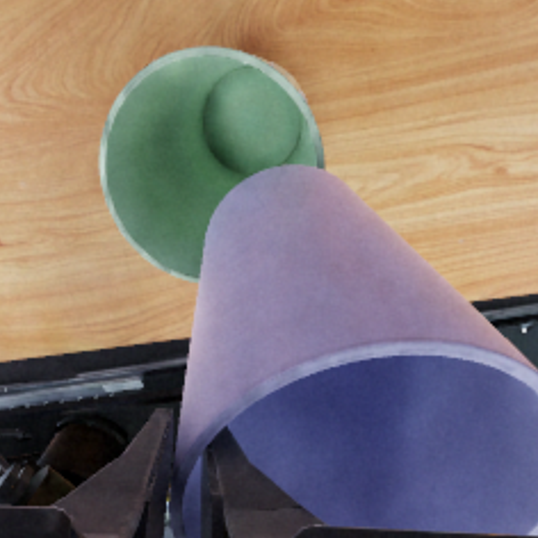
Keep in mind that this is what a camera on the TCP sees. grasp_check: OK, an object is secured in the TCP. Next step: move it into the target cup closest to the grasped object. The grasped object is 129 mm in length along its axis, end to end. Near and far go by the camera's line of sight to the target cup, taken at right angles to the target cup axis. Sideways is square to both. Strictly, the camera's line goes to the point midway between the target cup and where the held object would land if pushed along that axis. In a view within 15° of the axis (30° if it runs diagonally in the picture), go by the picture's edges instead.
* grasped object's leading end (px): (285, 244)
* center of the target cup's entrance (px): (208, 178)
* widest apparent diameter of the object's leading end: 164 px
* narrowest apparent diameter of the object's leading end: 145 px
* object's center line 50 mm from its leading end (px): (307, 315)
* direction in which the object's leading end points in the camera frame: [-0.04, -0.65, 0.76]
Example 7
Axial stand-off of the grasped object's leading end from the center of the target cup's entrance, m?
Can't tell exactly from this far: roughly 0.0000 to 0.0160 m. A closer look would help.
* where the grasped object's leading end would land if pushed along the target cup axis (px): (287, 234)
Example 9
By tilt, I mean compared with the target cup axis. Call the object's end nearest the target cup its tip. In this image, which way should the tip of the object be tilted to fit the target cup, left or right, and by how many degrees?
Right, 15 degrees
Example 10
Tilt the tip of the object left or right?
Right
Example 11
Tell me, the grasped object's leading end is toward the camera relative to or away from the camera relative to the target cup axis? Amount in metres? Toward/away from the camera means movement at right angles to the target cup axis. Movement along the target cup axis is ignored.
away, 0.0048 m
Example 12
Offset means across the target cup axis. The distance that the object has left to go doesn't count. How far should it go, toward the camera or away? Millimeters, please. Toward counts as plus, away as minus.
+4.8 mm
